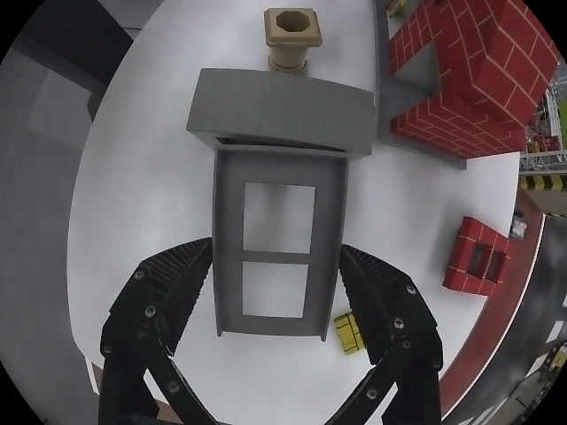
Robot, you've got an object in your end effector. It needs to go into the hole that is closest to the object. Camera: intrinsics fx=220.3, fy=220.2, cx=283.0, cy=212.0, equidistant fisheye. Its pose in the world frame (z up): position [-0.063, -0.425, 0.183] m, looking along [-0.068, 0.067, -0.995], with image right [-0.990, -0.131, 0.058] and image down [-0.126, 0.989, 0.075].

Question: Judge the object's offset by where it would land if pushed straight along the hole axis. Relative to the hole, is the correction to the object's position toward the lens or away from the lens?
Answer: Away from the lens
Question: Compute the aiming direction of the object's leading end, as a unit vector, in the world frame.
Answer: [0.07, -1.00, 0.06]
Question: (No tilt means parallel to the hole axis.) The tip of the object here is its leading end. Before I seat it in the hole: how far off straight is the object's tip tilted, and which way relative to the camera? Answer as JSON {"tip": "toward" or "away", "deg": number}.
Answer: {"tip": "toward", "deg": 3.8}
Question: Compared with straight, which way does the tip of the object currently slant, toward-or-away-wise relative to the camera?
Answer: Toward the camera
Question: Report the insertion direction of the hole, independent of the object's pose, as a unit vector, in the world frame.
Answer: [0.00, -1.00, 0.00]
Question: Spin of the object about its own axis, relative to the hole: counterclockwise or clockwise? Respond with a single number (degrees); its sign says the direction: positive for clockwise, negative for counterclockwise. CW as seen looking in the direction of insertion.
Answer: -1.2
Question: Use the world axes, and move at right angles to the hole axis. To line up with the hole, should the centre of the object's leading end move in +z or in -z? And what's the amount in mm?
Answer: Unclear from this view: probably between 25 mm -z and 11 mm -z. I'd look again from closer, or from another side.
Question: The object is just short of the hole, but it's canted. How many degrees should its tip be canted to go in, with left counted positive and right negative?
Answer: -4.0°
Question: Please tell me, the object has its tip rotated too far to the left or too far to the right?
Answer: Too far to the left.
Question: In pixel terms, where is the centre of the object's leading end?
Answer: (282, 149)
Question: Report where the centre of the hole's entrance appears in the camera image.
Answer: (277, 148)
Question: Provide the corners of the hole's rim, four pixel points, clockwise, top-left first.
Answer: (215, 137), (340, 153), (329, 160), (223, 146)
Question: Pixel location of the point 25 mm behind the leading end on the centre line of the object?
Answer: (280, 189)
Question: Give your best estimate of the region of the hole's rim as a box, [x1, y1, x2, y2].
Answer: [215, 137, 340, 160]
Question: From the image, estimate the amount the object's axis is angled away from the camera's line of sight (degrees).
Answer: 81.5
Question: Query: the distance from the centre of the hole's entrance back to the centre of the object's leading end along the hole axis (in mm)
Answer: 4
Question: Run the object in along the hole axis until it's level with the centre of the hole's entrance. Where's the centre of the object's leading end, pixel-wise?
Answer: (283, 144)
